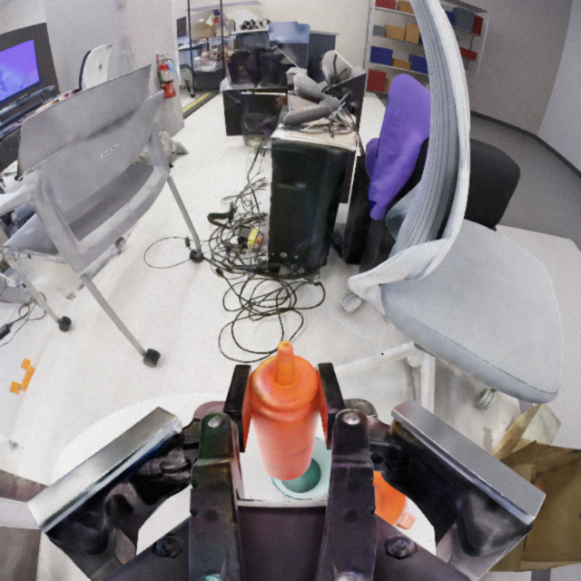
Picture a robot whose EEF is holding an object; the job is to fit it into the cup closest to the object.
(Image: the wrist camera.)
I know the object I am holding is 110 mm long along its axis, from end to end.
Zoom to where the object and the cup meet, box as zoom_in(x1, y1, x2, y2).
zoom_in(170, 350, 390, 570)
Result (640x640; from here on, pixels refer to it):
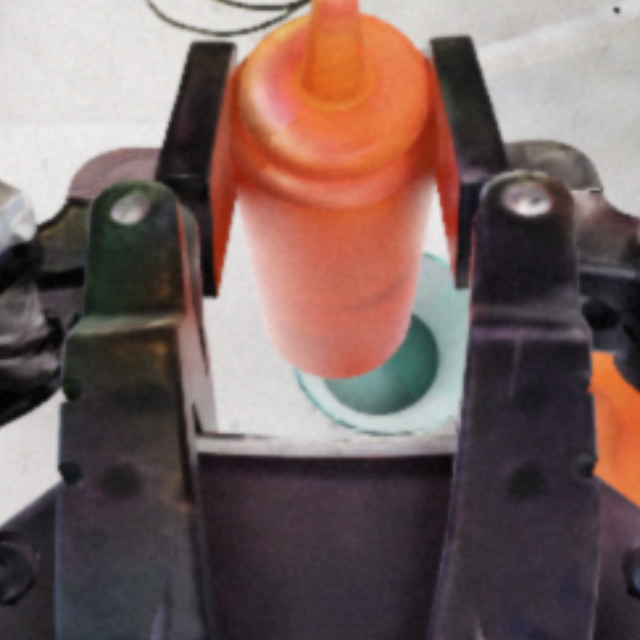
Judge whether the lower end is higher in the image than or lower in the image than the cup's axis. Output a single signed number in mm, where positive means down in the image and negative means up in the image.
-7
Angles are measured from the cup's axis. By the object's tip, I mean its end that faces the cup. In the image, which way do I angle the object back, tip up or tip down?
Tip up
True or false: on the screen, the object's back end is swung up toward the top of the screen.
True
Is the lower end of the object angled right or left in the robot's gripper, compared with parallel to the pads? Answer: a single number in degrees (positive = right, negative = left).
-2.9
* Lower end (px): (336, 311)
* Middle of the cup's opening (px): (392, 340)
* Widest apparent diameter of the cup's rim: 197 px
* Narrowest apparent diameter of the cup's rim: 180 px
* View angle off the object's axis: 17.6°
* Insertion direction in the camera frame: [-0.02, 0.65, 0.76]
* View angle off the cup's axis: 7.1°
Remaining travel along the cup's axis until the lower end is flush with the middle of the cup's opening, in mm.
Hard to tell when looking along the axis: probably 0 to 14 mm. A side view would settle it.
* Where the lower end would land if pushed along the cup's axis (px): (336, 314)
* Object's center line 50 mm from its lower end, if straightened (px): (337, 273)
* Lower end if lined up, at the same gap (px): (394, 338)
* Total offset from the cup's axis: 15 mm
